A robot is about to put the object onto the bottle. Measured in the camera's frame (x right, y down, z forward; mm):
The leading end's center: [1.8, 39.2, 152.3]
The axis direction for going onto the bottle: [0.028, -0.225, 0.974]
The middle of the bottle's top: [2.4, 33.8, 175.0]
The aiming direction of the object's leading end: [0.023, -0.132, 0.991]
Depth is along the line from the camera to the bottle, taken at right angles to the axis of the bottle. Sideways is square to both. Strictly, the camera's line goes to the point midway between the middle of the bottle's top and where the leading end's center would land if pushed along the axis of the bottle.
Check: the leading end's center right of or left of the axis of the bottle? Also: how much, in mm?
Right, 0.1 mm
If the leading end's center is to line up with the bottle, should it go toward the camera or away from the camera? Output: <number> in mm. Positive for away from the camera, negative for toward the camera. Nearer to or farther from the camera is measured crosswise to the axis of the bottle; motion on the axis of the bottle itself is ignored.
-0.2
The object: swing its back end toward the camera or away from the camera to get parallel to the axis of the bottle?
Away
